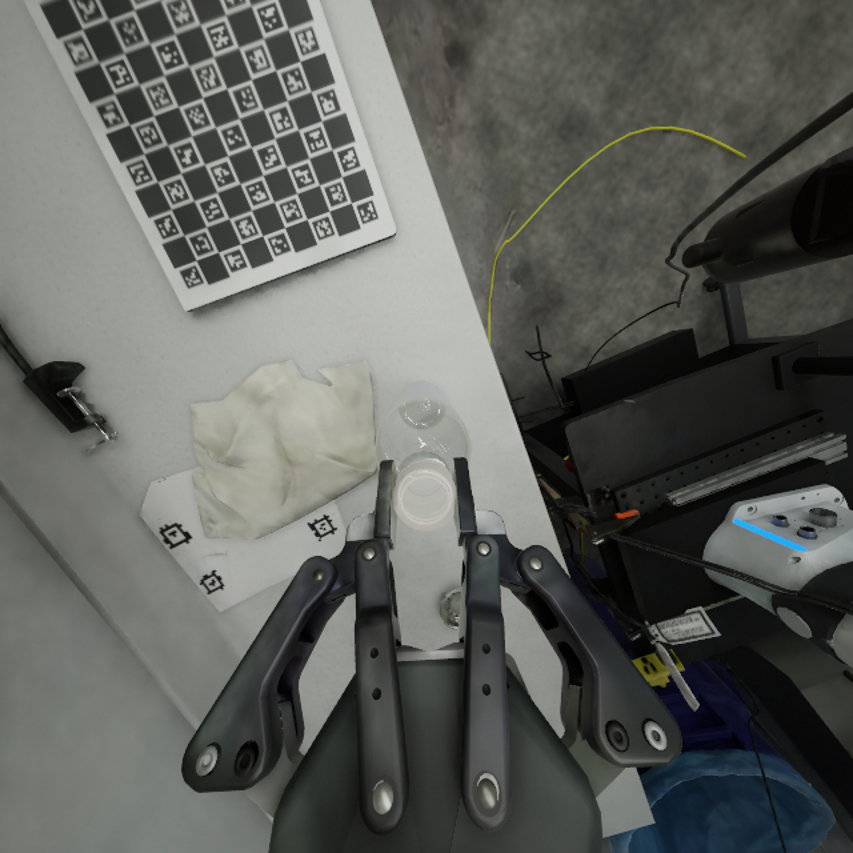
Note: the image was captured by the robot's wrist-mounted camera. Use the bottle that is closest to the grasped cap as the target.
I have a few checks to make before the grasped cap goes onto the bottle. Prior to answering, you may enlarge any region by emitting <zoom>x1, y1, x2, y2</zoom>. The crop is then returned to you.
<zoom>370, 410, 510, 550</zoom>
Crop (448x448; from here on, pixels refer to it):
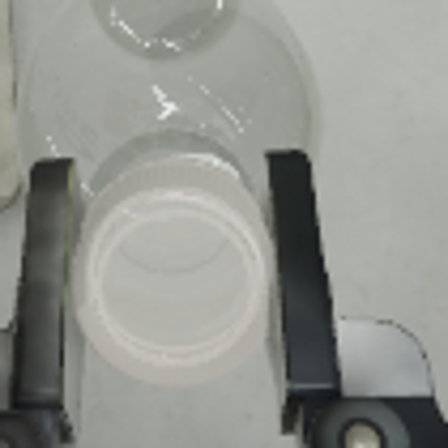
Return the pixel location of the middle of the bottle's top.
x=170, y=217
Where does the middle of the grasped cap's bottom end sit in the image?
x=174, y=249
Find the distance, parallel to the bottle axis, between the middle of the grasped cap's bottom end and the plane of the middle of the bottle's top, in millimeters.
12.5 mm
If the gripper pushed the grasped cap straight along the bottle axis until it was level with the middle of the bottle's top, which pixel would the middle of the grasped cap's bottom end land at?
x=173, y=218
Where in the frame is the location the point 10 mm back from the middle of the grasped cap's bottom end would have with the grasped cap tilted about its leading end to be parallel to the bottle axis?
x=174, y=278
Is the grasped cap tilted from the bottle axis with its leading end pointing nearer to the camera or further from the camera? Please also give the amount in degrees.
8.3 deg further
